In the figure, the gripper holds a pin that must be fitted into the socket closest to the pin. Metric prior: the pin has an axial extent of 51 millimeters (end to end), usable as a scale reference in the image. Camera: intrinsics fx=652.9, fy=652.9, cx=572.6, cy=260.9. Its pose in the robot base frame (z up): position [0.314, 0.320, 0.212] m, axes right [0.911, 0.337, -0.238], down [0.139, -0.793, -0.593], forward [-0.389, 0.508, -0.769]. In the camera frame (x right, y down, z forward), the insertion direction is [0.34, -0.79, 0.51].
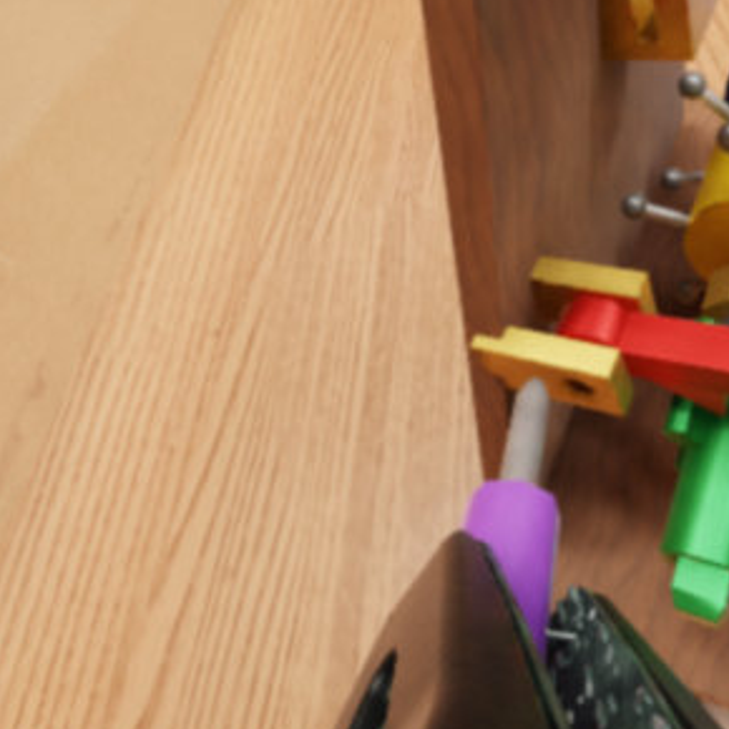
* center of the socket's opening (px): (577, 389)
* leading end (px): (536, 382)
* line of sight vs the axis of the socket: 70°
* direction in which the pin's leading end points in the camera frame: [0.08, -0.58, 0.81]
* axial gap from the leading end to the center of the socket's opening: 2.7 mm
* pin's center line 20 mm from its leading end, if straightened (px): (491, 492)
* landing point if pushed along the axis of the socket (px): (541, 369)

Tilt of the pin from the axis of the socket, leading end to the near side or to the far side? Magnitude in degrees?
24° to the far side

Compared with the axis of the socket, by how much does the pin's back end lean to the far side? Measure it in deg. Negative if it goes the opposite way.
-24

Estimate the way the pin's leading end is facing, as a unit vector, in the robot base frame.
[-0.32, 0.90, -0.30]

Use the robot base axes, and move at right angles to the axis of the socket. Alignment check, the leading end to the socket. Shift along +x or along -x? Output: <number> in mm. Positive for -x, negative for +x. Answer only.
-5.6

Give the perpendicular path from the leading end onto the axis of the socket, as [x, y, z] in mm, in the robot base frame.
[5.6, 0.0, -5.4]

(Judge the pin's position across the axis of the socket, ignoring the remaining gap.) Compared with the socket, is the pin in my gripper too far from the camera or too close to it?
It's too close to the camera.

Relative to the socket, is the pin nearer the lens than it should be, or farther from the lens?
Nearer

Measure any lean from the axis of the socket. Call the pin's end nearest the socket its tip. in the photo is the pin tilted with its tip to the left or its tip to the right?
left
